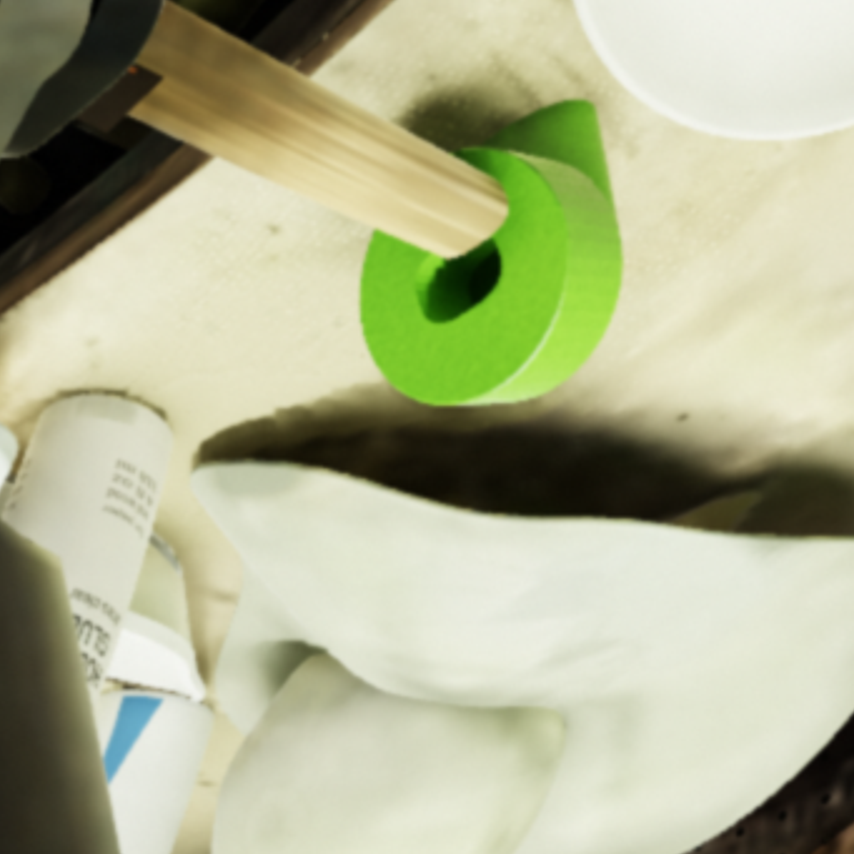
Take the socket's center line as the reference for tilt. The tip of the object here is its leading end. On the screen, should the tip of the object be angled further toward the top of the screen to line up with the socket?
Yes

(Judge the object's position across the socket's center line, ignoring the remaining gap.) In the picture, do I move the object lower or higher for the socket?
Move it lower in the picture.

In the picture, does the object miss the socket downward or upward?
It misses upward in the picture.
